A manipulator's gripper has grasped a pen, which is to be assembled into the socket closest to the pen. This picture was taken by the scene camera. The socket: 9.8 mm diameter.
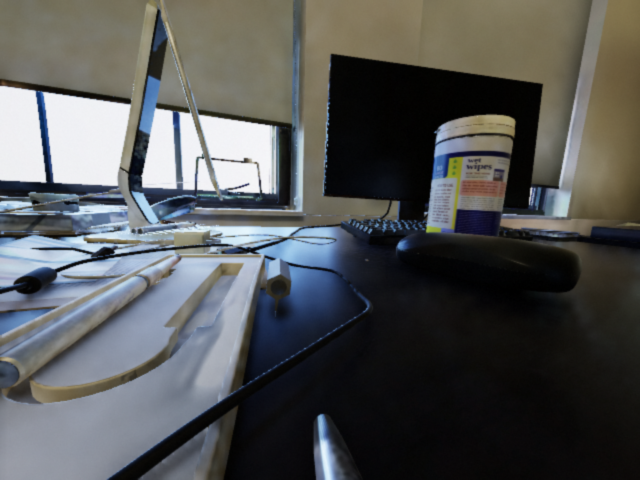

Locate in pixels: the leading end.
x=322, y=422
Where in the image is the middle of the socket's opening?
x=278, y=287
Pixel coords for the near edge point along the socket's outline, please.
x=277, y=279
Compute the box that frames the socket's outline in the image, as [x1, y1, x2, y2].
[270, 279, 286, 295]
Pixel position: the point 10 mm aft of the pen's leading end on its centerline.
x=335, y=469
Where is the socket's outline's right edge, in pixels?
x=286, y=286
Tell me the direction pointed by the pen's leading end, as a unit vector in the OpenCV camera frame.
[-0.22, -0.10, 0.97]
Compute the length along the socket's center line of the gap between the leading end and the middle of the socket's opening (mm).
95.4 mm
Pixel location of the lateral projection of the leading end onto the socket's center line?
x=281, y=439
